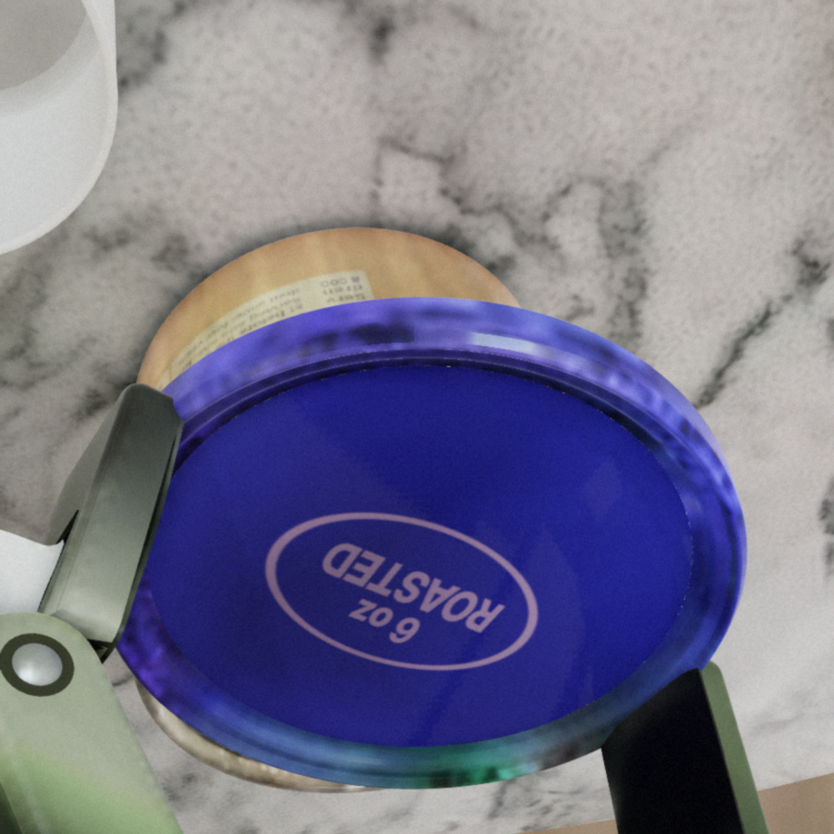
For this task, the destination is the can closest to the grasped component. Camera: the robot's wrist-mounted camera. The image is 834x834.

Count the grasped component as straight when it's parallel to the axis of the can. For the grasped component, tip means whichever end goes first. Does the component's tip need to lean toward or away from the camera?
It needs to lean toward the camera.
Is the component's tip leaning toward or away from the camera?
It's leaning away from the camera.
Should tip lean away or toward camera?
toward
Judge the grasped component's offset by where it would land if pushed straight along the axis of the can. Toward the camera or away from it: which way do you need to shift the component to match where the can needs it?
Away
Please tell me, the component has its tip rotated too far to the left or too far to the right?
Too far to the right.
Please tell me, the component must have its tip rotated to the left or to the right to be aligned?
To the left.
